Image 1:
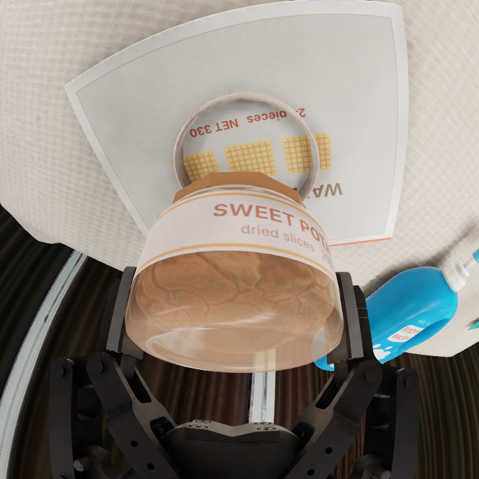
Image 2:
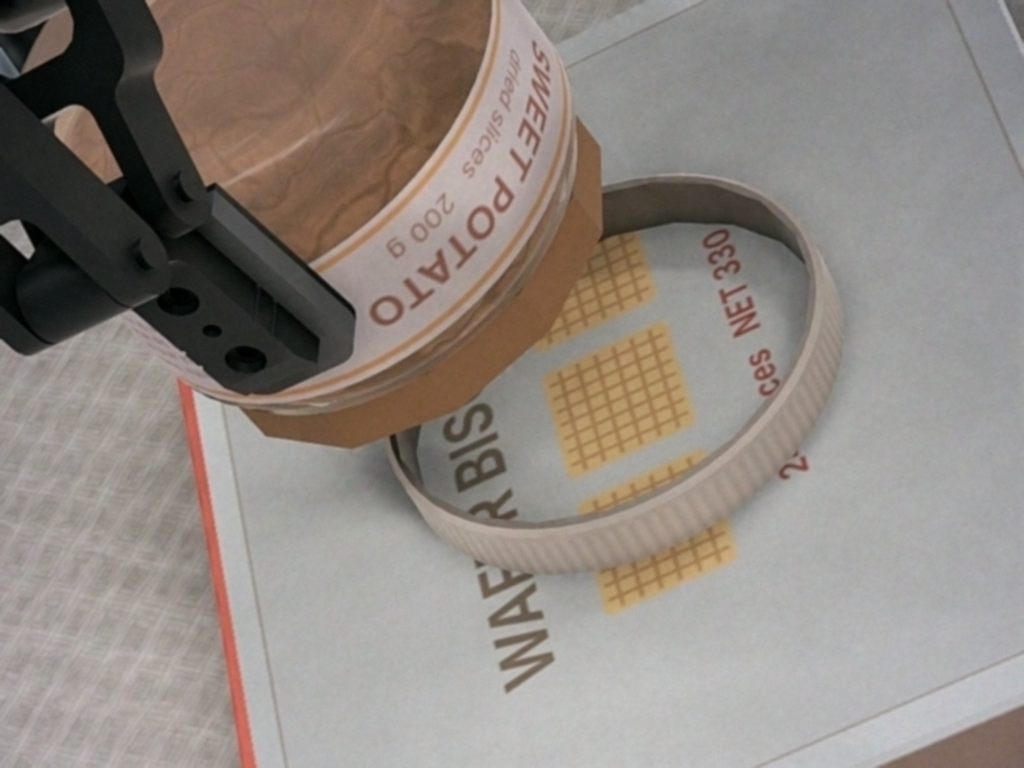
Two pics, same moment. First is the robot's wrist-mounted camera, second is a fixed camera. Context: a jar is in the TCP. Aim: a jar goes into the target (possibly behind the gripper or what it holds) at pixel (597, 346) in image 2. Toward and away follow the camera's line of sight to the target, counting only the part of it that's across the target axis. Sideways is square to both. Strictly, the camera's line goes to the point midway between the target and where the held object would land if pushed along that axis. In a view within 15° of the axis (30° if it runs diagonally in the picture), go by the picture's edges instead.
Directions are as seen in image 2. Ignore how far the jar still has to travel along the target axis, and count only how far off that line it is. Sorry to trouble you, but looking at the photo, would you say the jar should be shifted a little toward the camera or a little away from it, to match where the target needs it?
toward
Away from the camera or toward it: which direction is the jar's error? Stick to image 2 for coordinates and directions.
Away from the camera.
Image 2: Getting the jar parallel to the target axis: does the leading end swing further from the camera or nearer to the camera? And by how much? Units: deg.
nearer, 1.2°
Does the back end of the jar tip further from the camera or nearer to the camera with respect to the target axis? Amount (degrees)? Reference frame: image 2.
nearer, 1.2°
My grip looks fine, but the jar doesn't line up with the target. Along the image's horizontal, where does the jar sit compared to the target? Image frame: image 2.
To the left of it.
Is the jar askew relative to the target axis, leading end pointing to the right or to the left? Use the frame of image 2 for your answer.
right
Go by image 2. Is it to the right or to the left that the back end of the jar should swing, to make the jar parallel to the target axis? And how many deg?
right, 6.6°
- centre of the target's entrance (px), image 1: (245, 168)
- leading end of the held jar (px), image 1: (237, 232)
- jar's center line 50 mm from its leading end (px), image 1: (234, 325)
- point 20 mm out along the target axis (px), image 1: (241, 186)
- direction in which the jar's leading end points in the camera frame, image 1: [0.03, -0.75, 0.66]
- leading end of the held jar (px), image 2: (408, 264)
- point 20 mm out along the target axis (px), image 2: (551, 267)
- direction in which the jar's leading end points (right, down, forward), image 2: [0.49, 0.58, 0.66]
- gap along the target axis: 2.83 cm
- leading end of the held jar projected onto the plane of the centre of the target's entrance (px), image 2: (475, 373)
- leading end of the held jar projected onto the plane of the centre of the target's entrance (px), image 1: (242, 202)
